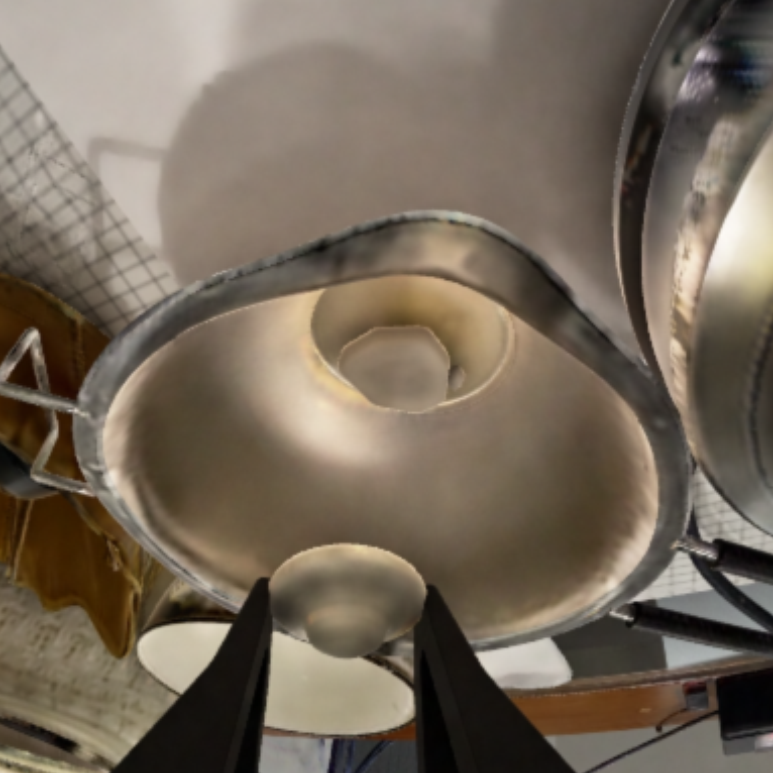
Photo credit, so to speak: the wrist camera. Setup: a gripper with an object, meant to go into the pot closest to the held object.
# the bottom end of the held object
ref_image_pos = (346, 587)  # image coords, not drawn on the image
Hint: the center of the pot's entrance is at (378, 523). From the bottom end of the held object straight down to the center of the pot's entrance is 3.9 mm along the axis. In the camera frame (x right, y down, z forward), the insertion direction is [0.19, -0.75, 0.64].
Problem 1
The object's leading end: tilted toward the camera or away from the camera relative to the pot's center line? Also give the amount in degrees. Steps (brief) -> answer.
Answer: If it were straight, the object would be seen about 62° from end-on
It's seen about 55° from end-on
Its back end leans 62 - 55 = 7° toward the camera, so its leading end points away from the camera
=> 7 deg away
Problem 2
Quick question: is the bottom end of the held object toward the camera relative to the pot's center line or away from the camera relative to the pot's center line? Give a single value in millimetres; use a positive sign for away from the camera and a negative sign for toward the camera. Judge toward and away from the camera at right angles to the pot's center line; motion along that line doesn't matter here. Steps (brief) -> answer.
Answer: Leading end at (346, 587), pot at (378, 523)
Gap along the axis ≈ 3.9 mm
Pushed straight in, it lands at (349, 573)
Its miss has a component of 54.0 px away from the camera
Scale that way ≈ 2.41 px/mm
Offset = 54.0 / 2.41 = 22.4 mm
=> +22.4
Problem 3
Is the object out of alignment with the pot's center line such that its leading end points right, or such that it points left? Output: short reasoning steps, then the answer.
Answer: Leading end at (346, 587)
10 mm back along its center line: (346, 624)
If it were straight, that would be at (339, 626)
The difference has a component of 6.6 px right
At about 4.54 px/mm, that's 6.6 / 4.54 = 1.5 mm
Its back end leans asin(1.5 / 10) = 9° that way, so its leading end points left
=> left
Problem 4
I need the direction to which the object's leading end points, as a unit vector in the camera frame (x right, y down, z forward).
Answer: [0.04, -0.68, 0.74]
